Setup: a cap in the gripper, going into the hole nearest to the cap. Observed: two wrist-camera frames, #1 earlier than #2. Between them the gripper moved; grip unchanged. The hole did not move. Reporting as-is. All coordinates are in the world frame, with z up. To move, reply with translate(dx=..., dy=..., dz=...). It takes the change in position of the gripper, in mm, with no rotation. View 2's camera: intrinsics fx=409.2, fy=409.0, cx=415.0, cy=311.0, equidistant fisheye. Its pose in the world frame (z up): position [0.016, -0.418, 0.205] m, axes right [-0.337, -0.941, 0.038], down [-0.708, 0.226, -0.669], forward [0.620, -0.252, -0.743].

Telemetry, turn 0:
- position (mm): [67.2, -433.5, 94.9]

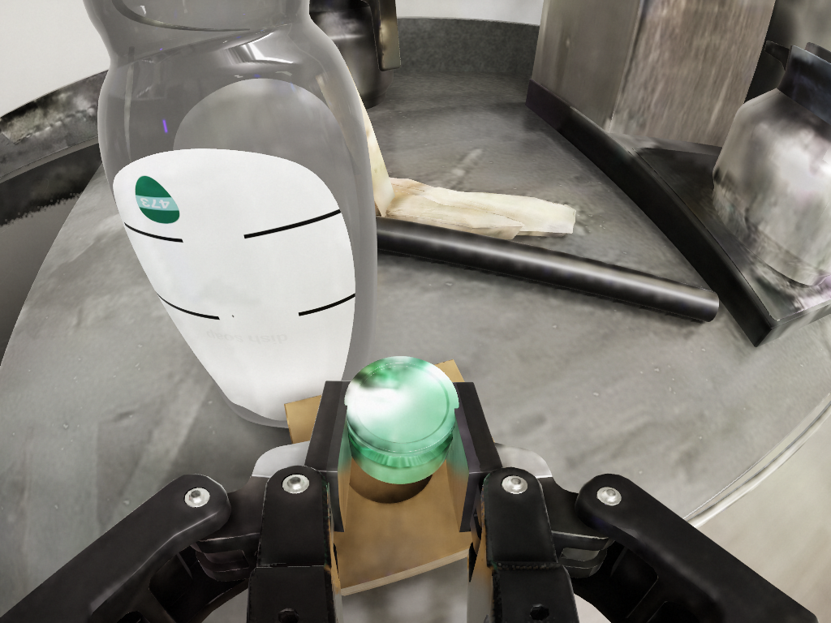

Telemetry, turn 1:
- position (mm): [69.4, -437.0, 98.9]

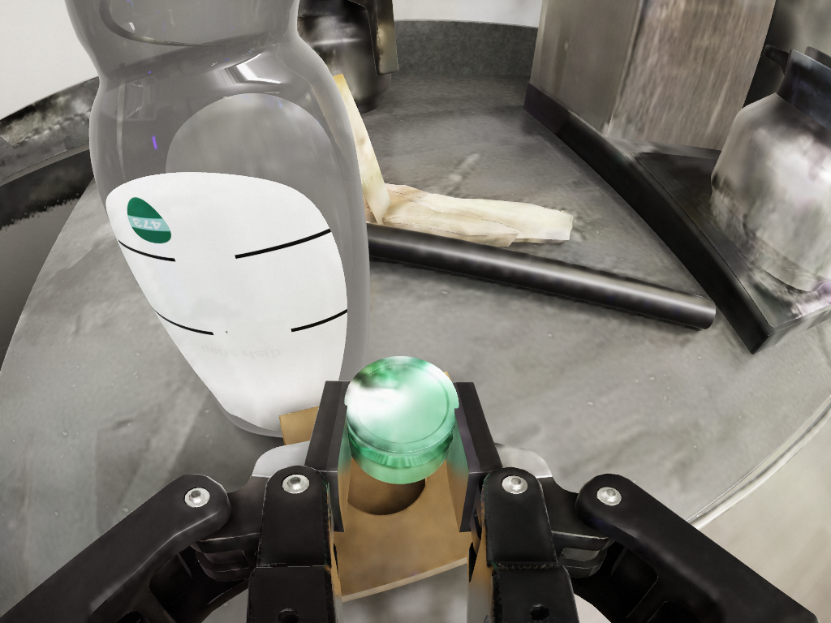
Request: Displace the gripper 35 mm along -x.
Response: translate(dx=-35.0, dy=0.0, dz=0.0)
